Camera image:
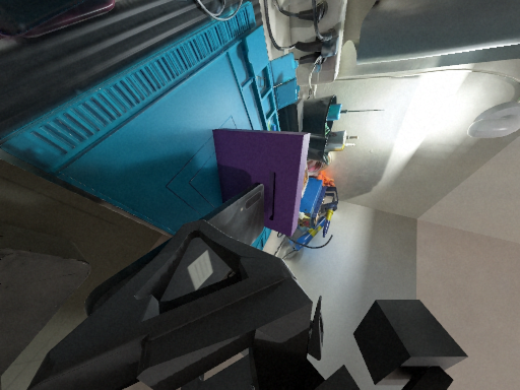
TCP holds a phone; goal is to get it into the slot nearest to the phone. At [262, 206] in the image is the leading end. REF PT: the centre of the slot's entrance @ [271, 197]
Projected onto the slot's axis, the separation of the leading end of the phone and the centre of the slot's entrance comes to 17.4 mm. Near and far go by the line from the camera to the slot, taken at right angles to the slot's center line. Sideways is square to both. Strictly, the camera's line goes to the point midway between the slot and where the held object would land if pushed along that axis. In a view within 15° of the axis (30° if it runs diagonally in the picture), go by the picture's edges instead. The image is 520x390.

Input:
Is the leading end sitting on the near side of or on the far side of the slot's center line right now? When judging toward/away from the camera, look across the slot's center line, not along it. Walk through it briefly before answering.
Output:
Leading end at [262, 206], slot at [271, 197]
Gap along the axis ≈ 17.4 mm
Pushed straight in, it lands at [268, 201]
Its miss has a component of 4.5 px to the far side
Scale that way ≈ 0.56 px/mm
Offset = 4.5 / 0.56 = 8.0 mm
Final answer: Far side
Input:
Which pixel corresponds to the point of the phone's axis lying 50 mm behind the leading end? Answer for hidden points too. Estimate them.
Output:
[238, 228]
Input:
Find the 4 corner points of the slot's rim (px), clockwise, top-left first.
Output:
[269, 170], [275, 172], [273, 221], [268, 219]
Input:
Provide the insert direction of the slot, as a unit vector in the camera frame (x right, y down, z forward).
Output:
[0.52, -0.41, 0.75]
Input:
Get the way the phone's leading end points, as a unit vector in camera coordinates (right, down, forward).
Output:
[0.51, -0.41, 0.75]
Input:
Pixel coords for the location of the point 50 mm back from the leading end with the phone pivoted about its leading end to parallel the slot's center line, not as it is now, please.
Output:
[238, 228]
